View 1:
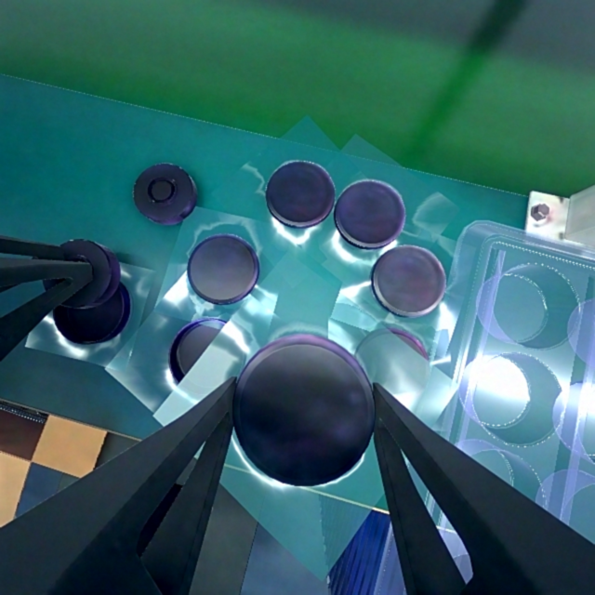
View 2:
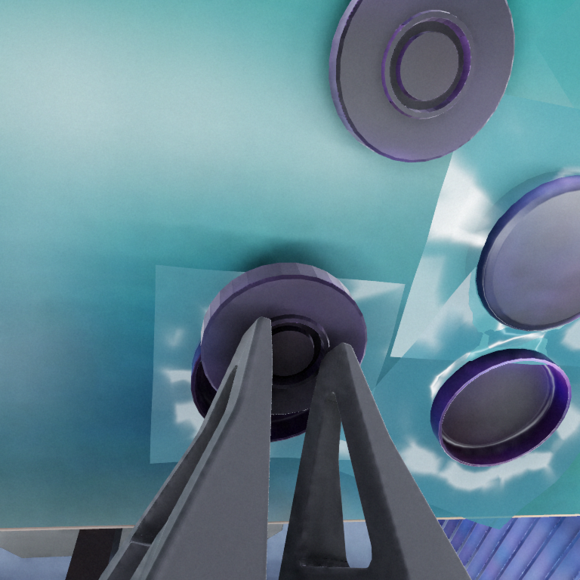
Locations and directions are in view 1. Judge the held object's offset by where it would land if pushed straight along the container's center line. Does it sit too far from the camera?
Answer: No.
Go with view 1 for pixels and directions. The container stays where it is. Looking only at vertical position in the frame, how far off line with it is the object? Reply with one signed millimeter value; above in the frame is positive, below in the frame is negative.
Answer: +27.5 mm
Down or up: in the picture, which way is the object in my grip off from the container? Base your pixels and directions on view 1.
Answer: up
